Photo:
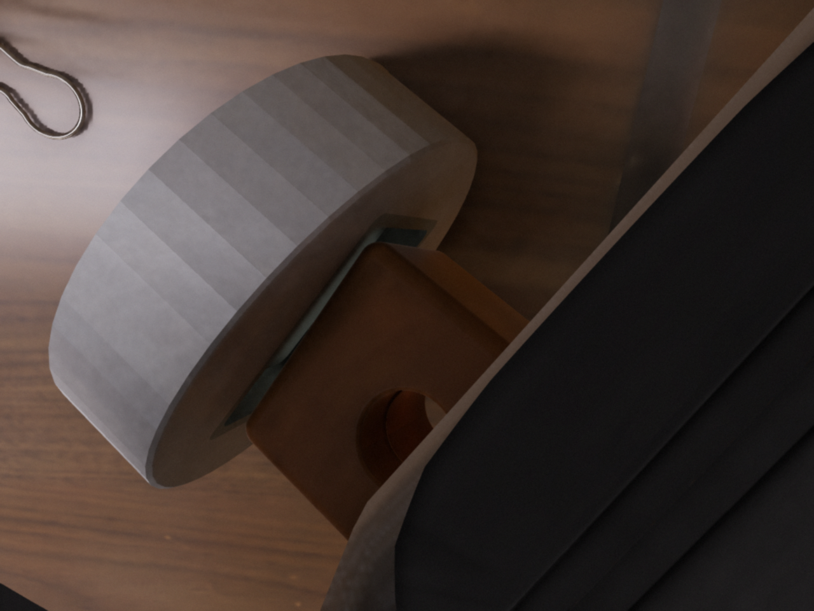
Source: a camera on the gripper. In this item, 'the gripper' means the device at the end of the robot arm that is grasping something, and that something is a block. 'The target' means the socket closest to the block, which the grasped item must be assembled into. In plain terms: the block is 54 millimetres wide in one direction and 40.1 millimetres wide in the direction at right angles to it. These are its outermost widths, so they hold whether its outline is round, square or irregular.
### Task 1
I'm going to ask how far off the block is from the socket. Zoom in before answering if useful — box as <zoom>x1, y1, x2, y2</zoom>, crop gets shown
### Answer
<zoom>80, 140, 510, 570</zoom>
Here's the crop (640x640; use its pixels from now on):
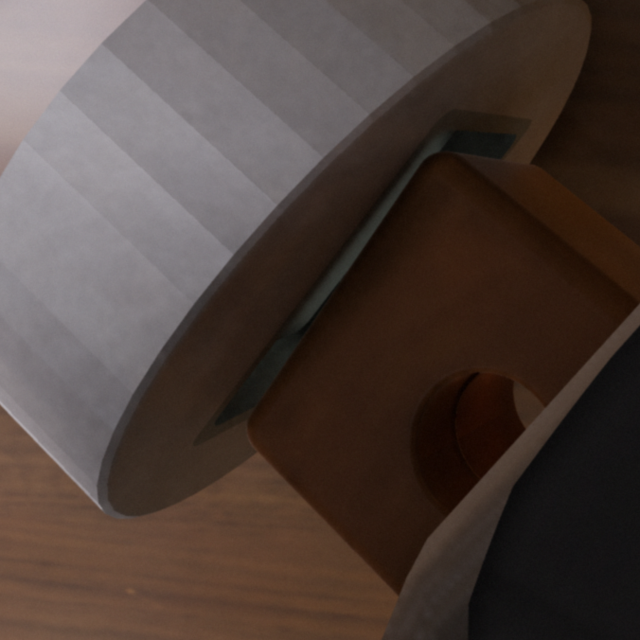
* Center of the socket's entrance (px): [377, 269]
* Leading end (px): [391, 283]
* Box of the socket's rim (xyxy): [207, 129, 520, 431]
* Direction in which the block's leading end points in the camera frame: [-0.73, -0.62, 0.27]
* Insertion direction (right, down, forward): [-0.74, -0.66, 0.15]
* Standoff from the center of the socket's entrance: 4.3 mm
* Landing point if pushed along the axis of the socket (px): [372, 266]
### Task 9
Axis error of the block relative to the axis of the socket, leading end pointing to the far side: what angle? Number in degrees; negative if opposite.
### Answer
7
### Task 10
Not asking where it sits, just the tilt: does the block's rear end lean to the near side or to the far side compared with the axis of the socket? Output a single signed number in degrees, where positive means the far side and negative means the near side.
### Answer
-7
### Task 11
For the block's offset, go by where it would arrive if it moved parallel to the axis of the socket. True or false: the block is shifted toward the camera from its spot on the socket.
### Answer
True
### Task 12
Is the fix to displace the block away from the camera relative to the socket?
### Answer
Yes
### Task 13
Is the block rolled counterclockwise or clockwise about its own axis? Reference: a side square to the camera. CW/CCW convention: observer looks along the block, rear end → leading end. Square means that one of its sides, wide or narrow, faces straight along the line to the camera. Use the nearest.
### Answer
Counterclockwise
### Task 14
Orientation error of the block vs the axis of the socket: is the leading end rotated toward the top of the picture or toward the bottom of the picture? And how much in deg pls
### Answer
1° down
